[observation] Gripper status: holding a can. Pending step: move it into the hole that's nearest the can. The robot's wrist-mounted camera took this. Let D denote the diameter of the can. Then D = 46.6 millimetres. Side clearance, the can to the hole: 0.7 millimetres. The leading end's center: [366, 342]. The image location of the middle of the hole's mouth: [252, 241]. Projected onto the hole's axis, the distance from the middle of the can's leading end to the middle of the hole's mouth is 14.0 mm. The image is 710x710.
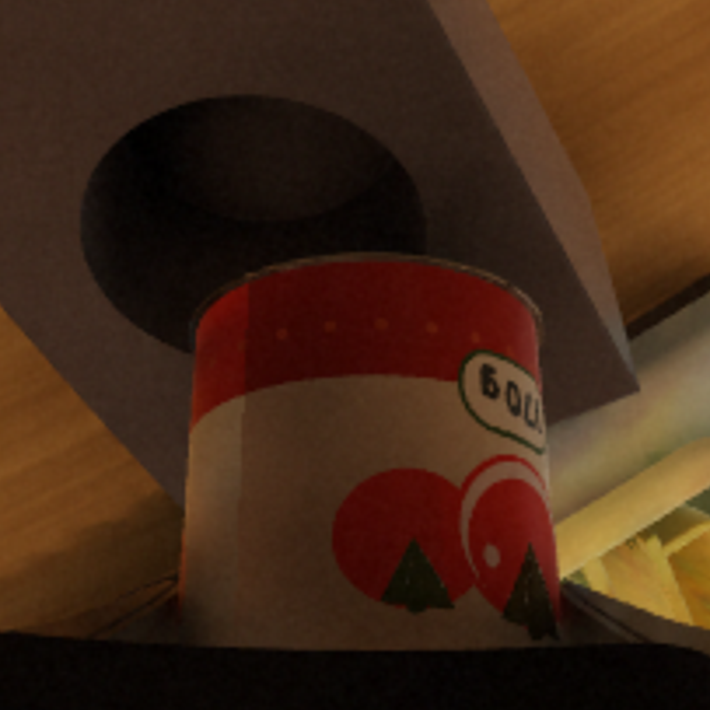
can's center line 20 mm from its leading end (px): [367, 483]
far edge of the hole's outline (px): [254, 365]
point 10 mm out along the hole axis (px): [248, 289]
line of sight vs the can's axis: 63°
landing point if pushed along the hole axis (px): [363, 274]
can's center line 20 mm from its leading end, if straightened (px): [370, 455]
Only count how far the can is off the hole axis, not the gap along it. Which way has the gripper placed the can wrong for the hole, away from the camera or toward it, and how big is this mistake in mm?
Away from the camera, 5.6 mm.
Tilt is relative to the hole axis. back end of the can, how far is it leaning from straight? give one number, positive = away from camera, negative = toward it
+19°
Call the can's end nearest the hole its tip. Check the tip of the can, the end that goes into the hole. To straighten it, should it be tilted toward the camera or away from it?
Away from it
